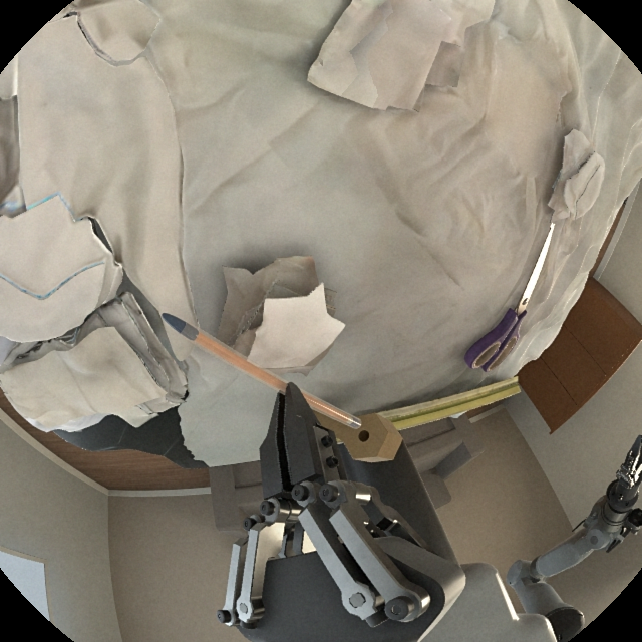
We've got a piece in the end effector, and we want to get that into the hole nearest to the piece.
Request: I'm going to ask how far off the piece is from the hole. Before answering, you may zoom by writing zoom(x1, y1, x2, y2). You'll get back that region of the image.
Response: zoom(300, 370, 410, 480)
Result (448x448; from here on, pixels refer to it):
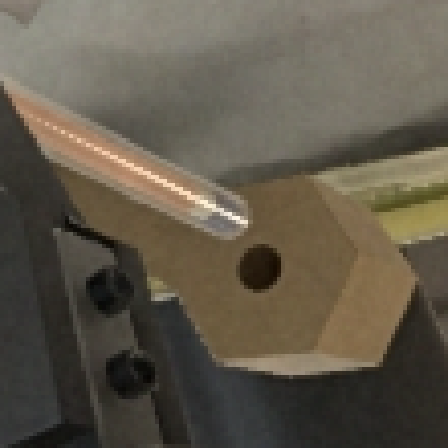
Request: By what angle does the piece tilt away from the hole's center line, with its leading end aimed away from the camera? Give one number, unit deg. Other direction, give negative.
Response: -8
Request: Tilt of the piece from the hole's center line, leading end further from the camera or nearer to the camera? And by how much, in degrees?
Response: nearer, 8°
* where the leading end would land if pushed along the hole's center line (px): (312, 251)
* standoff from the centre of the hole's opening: 33 mm
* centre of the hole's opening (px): (259, 268)
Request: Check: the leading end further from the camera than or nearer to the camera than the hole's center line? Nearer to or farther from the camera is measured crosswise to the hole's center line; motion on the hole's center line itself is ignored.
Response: nearer
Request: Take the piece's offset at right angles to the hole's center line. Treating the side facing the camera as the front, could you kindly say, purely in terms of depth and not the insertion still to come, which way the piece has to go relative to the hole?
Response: Toward the back
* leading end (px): (233, 219)
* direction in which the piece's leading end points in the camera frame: [0.65, 0.52, 0.55]
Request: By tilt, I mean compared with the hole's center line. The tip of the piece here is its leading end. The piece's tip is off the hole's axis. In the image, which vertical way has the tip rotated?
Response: Down
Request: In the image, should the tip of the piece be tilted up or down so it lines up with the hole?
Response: up
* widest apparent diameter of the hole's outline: 49 px
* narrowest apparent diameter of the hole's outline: 43 px
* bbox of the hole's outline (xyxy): [237, 244, 282, 292]
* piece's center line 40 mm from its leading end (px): (80, 144)
